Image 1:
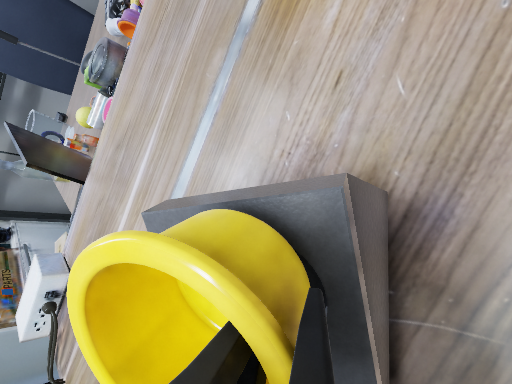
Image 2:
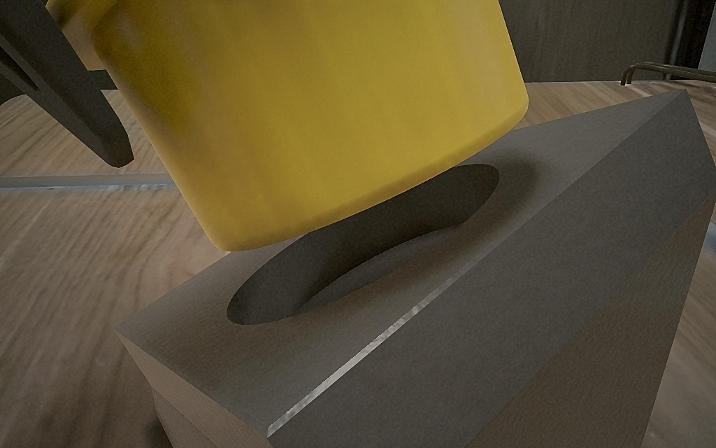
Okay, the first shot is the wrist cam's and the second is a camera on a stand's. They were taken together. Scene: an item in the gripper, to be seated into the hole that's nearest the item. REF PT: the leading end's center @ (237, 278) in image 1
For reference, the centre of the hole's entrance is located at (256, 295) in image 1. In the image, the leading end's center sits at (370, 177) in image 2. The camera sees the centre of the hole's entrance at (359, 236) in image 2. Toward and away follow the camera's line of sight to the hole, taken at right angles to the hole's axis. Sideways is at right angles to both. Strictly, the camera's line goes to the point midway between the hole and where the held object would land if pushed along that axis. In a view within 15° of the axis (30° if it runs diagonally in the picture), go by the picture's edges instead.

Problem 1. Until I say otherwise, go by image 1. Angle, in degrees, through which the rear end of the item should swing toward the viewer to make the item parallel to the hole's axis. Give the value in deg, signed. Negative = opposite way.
2

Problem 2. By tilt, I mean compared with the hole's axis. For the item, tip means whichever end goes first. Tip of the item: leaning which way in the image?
Right

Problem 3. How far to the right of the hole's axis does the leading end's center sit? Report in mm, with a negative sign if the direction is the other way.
-11.7

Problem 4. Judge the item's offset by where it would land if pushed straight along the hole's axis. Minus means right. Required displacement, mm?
-11.7 mm

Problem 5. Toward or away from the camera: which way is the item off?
Toward the camera
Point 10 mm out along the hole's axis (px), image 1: (248, 308)
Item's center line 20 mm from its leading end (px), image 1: (213, 308)
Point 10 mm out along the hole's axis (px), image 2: (339, 199)
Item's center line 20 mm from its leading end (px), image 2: (328, 84)
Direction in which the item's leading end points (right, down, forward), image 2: [0.41, 0.89, 0.20]
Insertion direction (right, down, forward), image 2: [0.46, 0.86, 0.22]
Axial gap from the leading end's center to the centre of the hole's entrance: 13.9 mm
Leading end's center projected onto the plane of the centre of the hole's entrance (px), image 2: (401, 236)
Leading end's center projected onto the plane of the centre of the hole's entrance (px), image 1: (248, 261)

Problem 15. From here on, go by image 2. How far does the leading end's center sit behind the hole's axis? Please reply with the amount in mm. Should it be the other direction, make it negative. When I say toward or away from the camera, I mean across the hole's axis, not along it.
-17.1

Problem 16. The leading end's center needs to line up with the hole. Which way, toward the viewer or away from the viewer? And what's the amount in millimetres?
Away, 17.1 mm
